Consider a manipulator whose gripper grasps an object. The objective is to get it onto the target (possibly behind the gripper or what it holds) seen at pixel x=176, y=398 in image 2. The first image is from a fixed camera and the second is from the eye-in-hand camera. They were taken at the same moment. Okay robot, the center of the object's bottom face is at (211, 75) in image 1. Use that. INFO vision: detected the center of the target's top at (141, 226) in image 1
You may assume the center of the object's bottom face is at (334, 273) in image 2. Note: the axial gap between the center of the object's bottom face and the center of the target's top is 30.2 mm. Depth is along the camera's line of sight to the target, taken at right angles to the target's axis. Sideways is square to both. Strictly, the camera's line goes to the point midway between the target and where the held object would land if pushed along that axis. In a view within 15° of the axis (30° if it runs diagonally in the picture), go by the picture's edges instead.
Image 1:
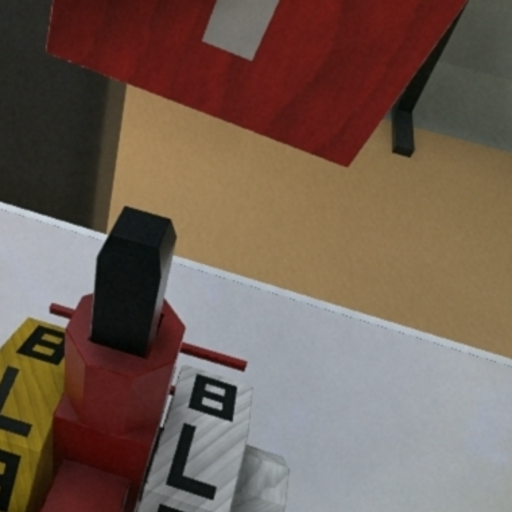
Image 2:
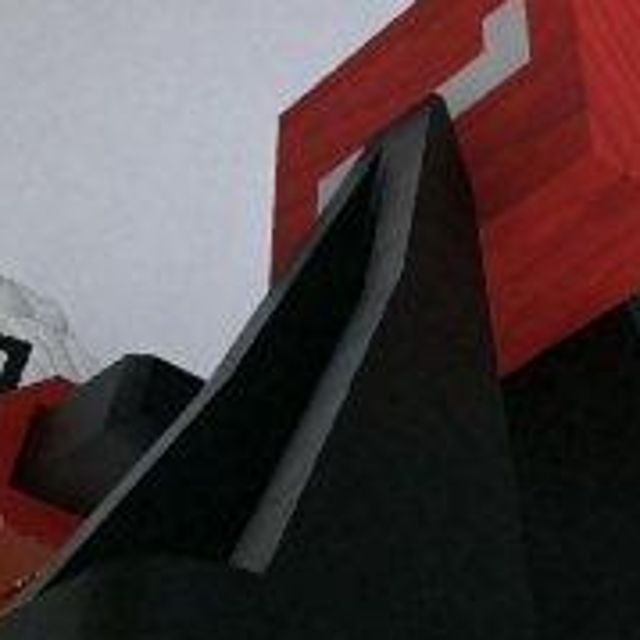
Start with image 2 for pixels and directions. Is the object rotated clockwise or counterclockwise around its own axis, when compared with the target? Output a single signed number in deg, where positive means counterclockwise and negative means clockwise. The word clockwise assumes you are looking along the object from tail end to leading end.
10
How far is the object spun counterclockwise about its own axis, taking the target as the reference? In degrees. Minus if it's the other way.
10
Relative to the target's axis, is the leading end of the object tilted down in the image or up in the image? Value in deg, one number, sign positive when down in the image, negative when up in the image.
3
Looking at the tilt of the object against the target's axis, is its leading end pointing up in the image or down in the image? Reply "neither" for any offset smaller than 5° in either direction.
neither
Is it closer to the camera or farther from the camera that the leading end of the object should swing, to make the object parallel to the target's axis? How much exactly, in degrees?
farther, 9°
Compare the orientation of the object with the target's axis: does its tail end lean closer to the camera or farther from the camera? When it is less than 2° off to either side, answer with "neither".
farther
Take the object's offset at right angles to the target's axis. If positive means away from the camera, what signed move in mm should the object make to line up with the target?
-6.2 mm
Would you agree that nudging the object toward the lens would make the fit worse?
No
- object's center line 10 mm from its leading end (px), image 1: (240, 2)
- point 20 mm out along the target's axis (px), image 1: (156, 124)
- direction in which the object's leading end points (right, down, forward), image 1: [-0.29, 0.59, 0.76]
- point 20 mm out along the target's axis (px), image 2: (263, 344)
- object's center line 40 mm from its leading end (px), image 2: (580, 92)
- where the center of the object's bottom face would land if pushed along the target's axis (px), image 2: (199, 359)
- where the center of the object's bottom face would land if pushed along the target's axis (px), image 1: (175, 242)
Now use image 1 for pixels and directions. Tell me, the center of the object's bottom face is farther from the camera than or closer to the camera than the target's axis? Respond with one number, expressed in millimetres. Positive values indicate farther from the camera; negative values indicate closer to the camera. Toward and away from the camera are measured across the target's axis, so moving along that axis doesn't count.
-2.4
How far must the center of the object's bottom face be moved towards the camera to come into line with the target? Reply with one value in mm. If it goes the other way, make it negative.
-2.4
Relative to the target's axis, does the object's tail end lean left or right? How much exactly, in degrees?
right, 9°
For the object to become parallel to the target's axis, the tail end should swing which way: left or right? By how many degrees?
left, 9°
